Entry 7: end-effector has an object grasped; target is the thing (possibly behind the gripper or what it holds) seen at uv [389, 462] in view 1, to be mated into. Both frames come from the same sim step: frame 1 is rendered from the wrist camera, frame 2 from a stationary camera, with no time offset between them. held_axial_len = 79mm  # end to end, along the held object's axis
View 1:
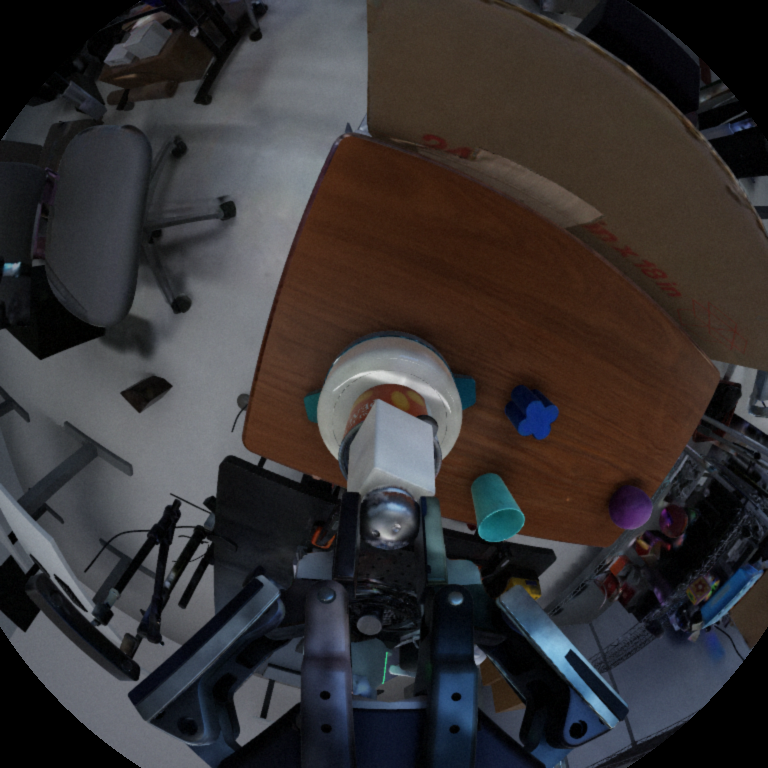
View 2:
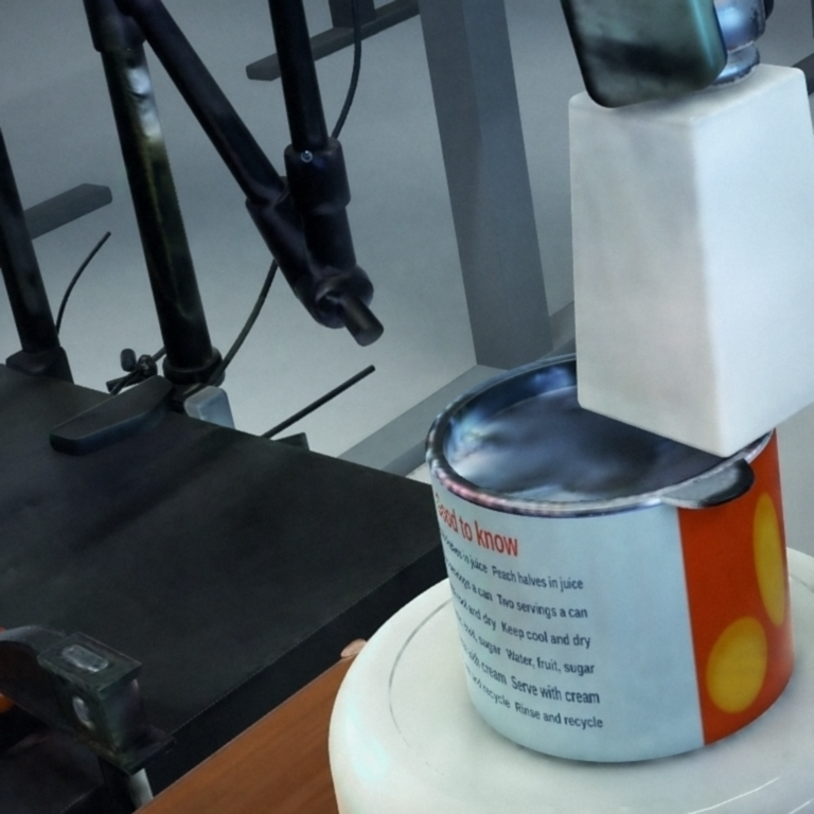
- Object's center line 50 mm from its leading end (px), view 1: [390, 491]
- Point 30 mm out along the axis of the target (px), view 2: [577, 271]

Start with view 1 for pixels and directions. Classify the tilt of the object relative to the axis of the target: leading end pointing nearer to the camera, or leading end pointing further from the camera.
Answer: Further

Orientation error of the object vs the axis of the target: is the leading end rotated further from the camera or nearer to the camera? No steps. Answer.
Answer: Further
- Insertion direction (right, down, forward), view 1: [0.03, -0.35, 0.94]
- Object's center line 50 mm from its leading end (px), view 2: [694, 127]
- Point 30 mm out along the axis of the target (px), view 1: [389, 493]

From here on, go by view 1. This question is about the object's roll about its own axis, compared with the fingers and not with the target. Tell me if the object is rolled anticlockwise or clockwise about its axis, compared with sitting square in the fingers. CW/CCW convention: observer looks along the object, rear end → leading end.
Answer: Clockwise
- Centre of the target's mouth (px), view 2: [597, 421]
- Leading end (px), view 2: [713, 394]
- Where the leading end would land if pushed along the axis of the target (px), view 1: [390, 431]

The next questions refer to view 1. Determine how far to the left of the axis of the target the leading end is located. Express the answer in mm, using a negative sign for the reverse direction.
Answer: 0.0
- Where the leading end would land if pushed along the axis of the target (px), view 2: [716, 424]

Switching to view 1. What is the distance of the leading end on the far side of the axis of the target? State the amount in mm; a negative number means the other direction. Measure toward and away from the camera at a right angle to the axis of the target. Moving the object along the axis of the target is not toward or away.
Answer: -22.3
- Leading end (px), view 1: [390, 436]

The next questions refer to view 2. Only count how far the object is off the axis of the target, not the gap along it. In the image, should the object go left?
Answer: Yes

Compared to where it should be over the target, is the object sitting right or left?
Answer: right
